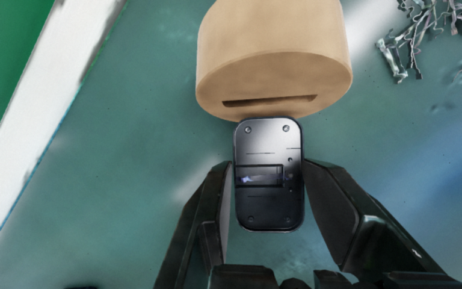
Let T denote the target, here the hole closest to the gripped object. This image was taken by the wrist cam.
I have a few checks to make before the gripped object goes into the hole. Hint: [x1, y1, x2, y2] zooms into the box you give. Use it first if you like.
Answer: [130, 9, 410, 289]
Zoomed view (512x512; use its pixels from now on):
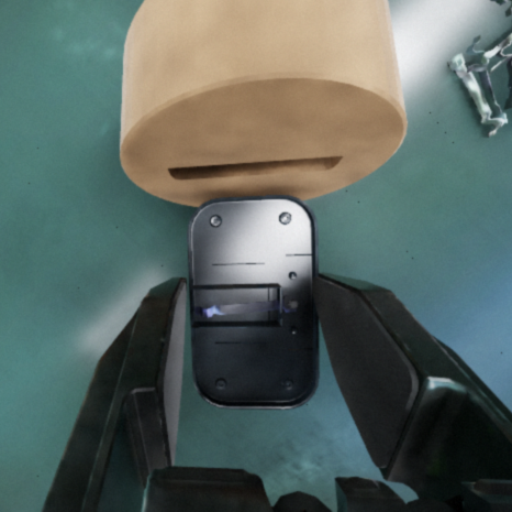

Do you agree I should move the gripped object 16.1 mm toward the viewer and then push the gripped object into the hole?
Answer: No. Swing the gripped object's rear end 16° toward the viewer, pivoting on its leading end. Turn it 3° anticlockwise, as seen from its rear end. Then make that move, and push it straight in.

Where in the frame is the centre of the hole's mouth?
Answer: (251,169)

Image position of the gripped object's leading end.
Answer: (249,196)

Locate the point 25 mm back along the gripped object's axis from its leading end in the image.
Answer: (251,274)

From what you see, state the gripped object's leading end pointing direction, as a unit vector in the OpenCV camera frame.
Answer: [-0.04, -1.00, -0.08]

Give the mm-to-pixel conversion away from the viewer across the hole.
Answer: 1.6

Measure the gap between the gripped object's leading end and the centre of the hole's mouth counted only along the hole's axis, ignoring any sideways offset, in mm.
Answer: 1.8 mm

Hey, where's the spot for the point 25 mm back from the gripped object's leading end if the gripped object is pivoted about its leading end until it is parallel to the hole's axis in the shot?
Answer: (253,275)

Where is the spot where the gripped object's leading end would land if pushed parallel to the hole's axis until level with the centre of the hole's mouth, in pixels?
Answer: (249,191)
